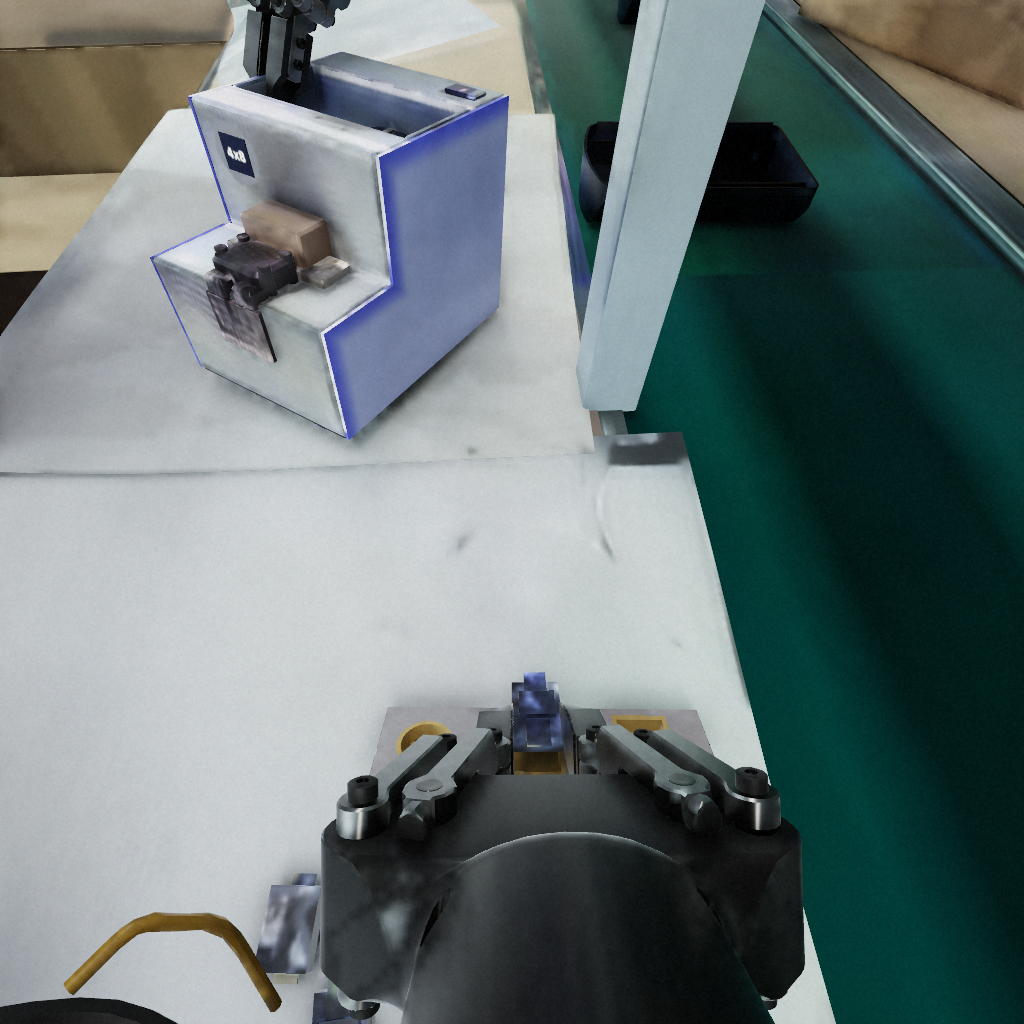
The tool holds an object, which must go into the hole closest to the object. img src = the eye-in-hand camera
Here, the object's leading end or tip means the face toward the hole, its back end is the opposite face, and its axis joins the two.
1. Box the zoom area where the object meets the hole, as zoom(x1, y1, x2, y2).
zoom(490, 670, 620, 800)
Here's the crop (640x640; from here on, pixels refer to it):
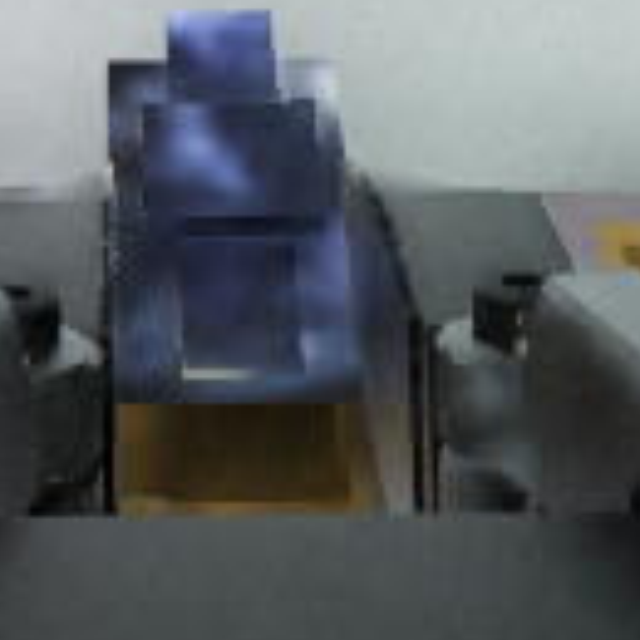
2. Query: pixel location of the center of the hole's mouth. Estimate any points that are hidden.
[221, 363]
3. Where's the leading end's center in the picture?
[225, 260]
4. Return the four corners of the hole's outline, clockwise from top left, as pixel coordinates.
[105, 239], [329, 241], [351, 501], [102, 499]
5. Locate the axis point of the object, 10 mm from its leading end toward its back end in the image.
[229, 178]
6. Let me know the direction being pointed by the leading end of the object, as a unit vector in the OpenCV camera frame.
[-0.01, 0.85, 0.53]
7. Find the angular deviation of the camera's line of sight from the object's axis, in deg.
37
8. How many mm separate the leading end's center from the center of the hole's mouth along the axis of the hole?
14 mm
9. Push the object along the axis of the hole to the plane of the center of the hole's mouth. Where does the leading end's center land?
[221, 386]
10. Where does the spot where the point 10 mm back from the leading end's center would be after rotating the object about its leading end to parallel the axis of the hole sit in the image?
[228, 168]
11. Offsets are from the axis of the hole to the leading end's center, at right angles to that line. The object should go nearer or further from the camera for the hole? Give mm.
Further, 2 mm.
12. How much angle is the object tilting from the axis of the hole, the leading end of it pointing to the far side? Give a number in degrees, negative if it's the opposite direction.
+6
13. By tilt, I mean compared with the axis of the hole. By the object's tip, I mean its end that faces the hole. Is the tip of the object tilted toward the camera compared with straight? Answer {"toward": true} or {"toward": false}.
{"toward": false}
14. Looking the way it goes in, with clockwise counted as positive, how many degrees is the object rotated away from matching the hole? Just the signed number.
-2
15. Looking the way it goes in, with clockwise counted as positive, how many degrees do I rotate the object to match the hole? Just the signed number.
+2
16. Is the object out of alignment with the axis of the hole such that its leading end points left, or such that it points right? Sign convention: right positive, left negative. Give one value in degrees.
-1
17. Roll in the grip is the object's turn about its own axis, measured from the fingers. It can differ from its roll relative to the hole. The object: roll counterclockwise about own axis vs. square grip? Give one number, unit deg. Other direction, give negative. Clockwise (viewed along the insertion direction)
+1
